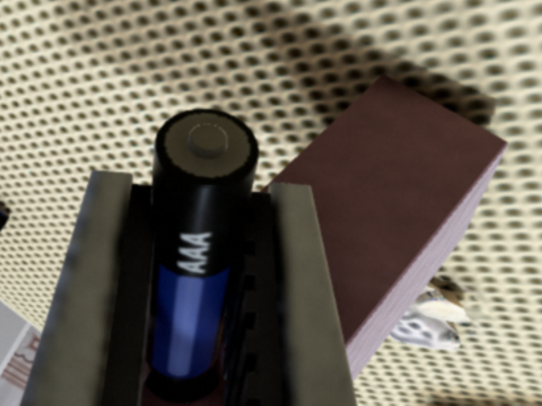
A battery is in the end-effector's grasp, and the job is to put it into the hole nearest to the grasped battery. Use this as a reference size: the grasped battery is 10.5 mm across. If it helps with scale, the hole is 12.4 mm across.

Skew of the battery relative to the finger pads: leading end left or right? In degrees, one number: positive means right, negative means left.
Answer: 0
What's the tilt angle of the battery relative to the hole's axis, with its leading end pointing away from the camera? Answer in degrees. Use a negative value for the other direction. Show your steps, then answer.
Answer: If it were straight, the battery would be seen about 25° from end-on
It's seen about 27° from end-on
Its rear end leans 27 - 25 = 2° away from the camera, so its leading end points towards the camera
=> -2
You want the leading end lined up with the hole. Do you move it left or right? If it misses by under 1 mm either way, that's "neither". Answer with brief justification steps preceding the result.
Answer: Leading end at (179, 349), hole at (181, 359)
Gap along the axis ≈ 2.9 mm
Pushed straight in, it lands at (180, 358)
Its miss has a component of 1.7 px left
Scale that way ≈ 6.98 px/mm
Offset = 1.7 / 6.98 = 0.2 mm
=> neither
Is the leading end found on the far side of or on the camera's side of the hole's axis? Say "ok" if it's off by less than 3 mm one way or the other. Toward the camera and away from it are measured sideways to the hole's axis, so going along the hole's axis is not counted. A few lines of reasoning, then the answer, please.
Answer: Leading end at (179, 349), hole at (181, 359)
Gap along the axis ≈ 2.9 mm
Pushed straight in, it lands at (180, 358)
Its miss has a component of 1.0 px away from the camera
Scale that way ≈ 6.78 px/mm
Offset = 1.0 / 6.78 = 0.1 mm
=> ok
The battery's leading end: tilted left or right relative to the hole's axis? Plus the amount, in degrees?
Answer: 4 degrees left
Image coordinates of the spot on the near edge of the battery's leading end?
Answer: (180, 386)
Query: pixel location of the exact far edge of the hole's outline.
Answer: (181, 318)
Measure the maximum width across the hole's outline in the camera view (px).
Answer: 88
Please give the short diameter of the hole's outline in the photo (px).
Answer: 85
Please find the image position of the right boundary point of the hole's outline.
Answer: (225, 358)
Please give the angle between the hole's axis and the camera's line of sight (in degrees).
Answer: 24
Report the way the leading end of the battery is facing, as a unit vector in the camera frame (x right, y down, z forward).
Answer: [-0.08, 0.72, 0.69]
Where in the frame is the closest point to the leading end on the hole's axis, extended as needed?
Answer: (181, 349)
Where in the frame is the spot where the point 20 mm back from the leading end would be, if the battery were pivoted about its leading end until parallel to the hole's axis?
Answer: (178, 275)
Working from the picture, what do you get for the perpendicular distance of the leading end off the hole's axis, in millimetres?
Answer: 0.3
